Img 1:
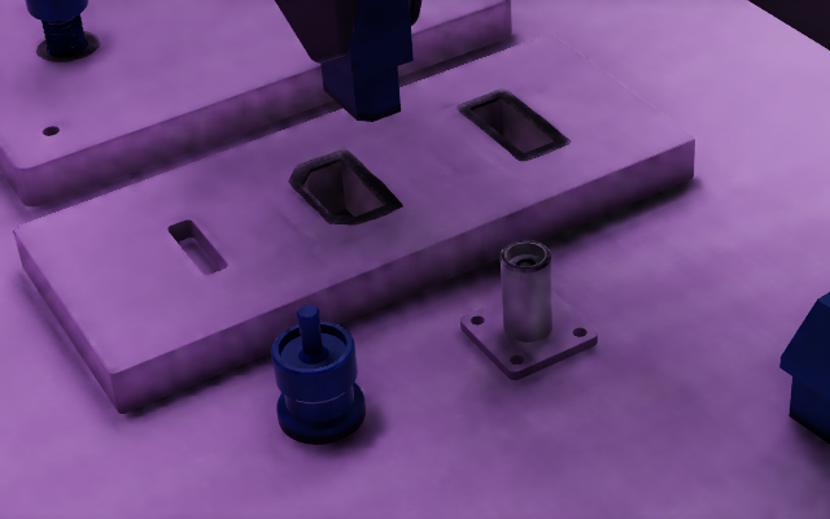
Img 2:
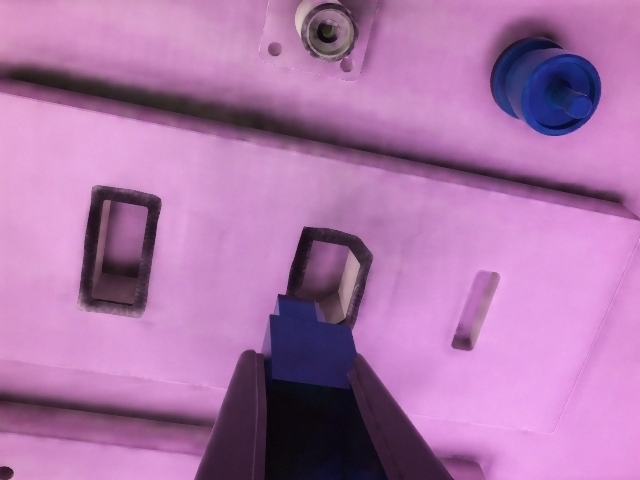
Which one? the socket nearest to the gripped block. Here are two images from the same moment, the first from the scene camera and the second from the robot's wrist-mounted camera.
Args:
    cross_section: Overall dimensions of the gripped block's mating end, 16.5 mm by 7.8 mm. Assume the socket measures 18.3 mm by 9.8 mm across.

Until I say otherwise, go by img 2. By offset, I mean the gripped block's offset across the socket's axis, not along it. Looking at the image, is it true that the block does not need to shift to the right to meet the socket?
No
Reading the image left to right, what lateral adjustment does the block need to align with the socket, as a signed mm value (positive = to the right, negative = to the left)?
+8 mm
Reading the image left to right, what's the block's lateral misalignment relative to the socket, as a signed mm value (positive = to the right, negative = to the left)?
-8 mm
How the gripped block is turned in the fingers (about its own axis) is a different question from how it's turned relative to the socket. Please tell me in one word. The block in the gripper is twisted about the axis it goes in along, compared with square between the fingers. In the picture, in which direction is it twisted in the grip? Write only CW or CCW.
CW
